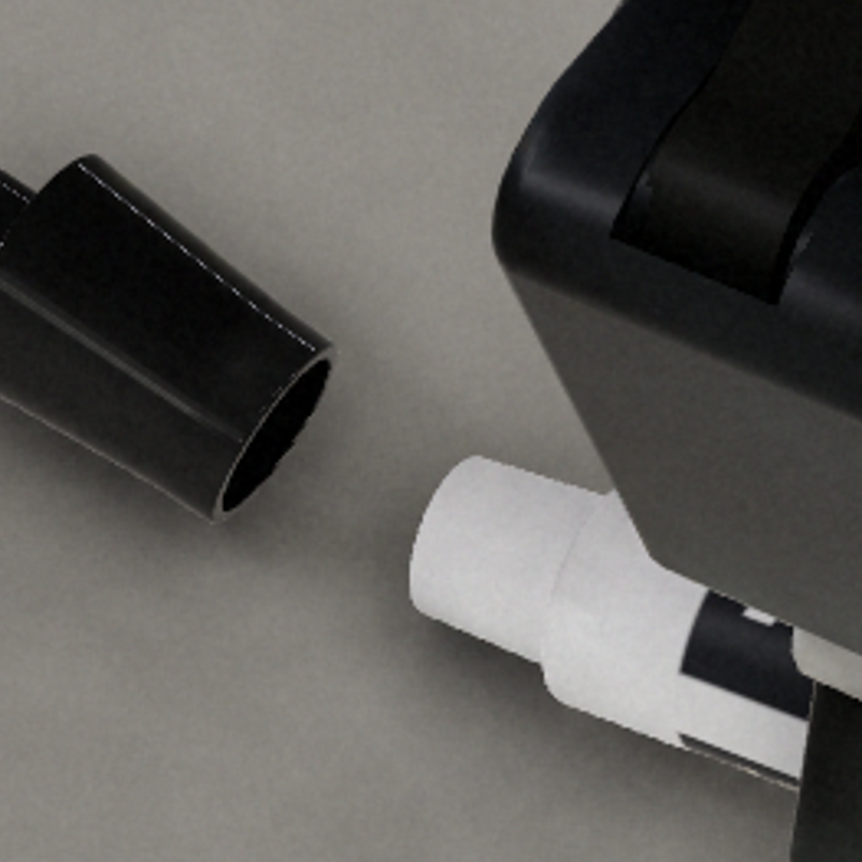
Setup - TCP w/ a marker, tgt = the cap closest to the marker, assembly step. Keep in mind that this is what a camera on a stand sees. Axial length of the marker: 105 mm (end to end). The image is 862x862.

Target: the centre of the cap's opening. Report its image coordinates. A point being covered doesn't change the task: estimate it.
(275, 435)
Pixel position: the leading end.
(452, 535)
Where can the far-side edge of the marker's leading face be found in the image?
(482, 550)
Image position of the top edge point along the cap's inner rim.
(328, 358)
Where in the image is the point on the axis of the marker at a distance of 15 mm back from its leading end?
(634, 602)
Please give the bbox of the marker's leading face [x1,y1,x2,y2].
[409, 455, 495, 614]
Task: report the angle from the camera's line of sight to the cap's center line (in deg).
78.9
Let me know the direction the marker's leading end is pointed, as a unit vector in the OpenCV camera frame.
[-0.85, -0.32, 0.42]
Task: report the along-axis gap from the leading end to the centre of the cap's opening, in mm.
14
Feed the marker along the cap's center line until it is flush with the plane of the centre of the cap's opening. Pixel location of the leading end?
(296, 428)
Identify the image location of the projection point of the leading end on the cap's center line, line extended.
(433, 543)
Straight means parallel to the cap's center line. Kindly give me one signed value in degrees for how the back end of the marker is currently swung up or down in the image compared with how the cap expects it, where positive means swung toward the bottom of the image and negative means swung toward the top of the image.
-12.9°
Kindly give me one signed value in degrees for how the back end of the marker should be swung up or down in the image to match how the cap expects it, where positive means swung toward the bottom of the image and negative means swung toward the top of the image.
+12.9°
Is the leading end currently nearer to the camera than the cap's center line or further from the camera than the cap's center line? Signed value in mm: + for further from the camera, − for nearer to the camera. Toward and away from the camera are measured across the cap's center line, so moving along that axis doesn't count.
5
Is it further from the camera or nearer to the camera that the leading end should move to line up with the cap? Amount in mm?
5 mm nearer
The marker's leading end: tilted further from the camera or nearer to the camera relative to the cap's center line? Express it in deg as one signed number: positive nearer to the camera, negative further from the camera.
-14.6
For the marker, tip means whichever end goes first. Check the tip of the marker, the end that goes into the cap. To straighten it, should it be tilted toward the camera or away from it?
Toward the camera
